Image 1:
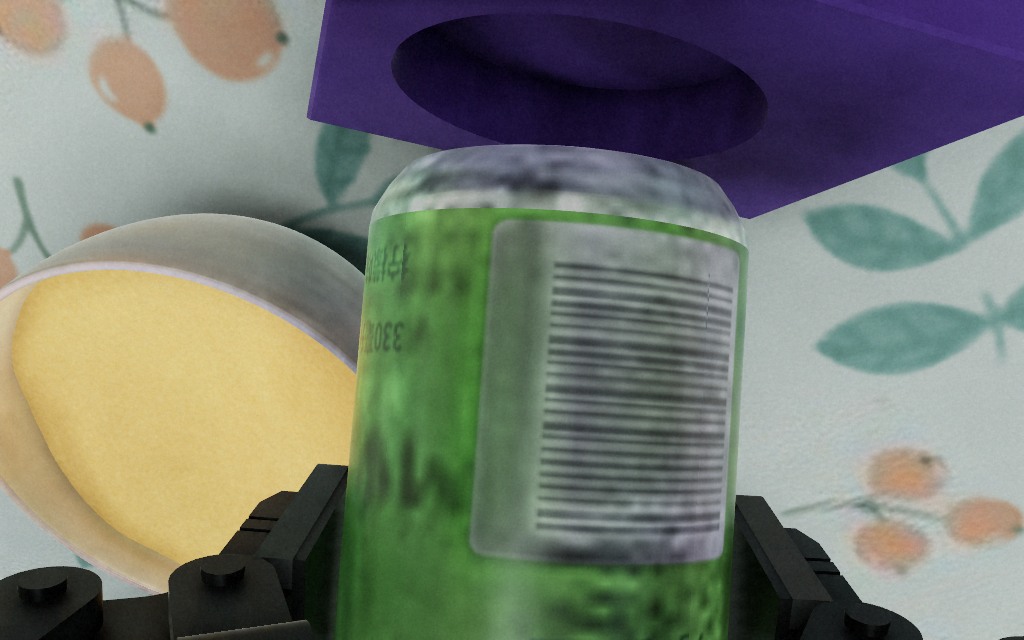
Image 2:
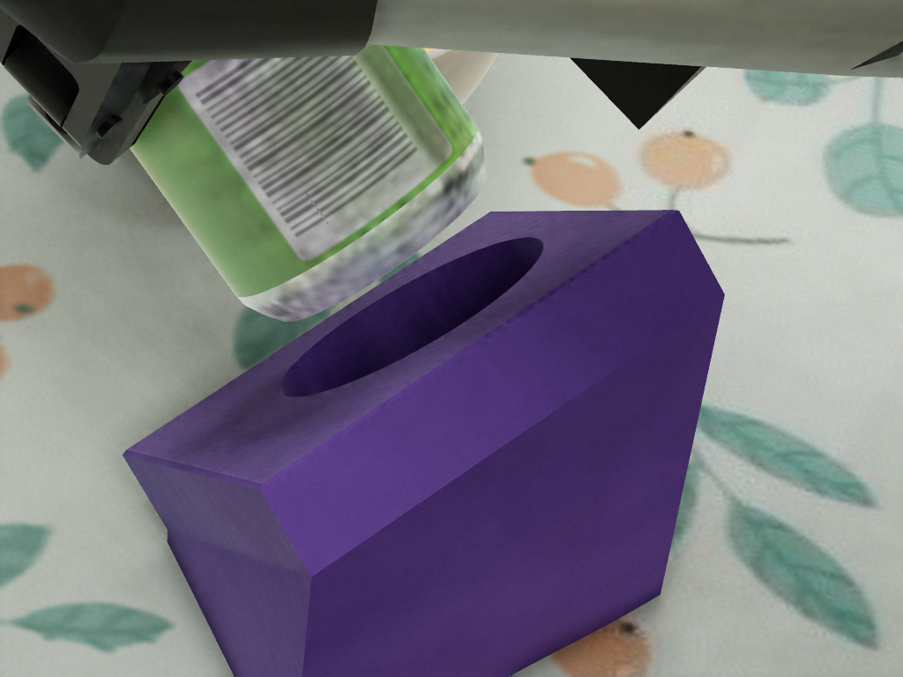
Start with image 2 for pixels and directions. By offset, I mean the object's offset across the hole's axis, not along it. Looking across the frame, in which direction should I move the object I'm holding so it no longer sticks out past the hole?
To the left.
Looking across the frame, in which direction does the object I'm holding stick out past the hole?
To the right.
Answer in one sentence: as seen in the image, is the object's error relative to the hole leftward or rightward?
Its error is rightward.
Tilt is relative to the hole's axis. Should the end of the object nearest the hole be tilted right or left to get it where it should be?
left
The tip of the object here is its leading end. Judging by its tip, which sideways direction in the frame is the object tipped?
Right
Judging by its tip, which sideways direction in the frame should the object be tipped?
Left
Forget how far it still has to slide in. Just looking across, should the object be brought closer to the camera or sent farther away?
farther away
